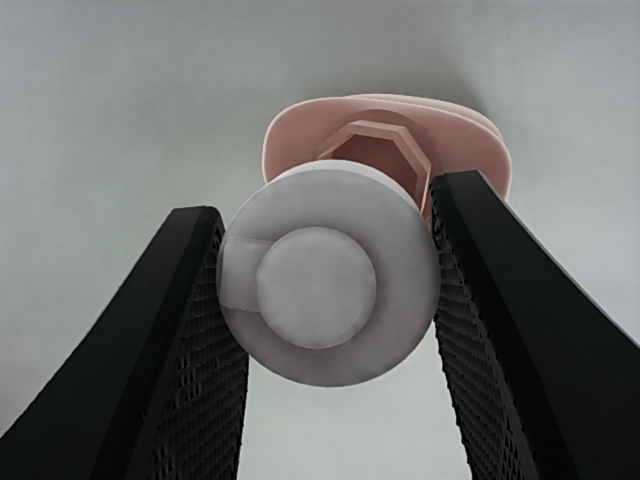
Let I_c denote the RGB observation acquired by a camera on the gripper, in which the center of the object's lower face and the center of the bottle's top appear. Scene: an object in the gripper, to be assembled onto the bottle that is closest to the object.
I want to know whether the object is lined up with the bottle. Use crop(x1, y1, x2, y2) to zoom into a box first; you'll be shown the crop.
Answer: crop(190, 40, 530, 380)
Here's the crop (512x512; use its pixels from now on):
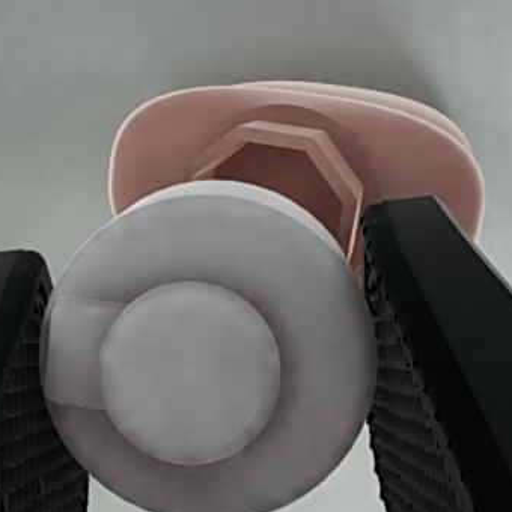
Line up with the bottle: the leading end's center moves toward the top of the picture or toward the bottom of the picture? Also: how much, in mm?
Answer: up, 6.6 mm
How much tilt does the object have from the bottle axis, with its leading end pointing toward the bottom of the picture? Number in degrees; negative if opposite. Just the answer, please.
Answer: 1
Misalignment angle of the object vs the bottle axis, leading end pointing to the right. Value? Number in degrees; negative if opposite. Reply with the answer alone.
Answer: -8
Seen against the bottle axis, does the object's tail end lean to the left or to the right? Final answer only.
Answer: right
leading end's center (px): (216, 323)
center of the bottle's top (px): (261, 221)
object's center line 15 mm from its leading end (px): (204, 370)
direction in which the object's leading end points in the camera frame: [0.08, -0.20, 0.98]
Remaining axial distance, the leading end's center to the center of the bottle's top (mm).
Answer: Hard to tell from nearly end-on: probably 10 to 21 mm. A look from the side would settle it.
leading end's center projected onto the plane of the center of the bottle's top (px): (247, 283)
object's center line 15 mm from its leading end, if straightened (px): (177, 373)
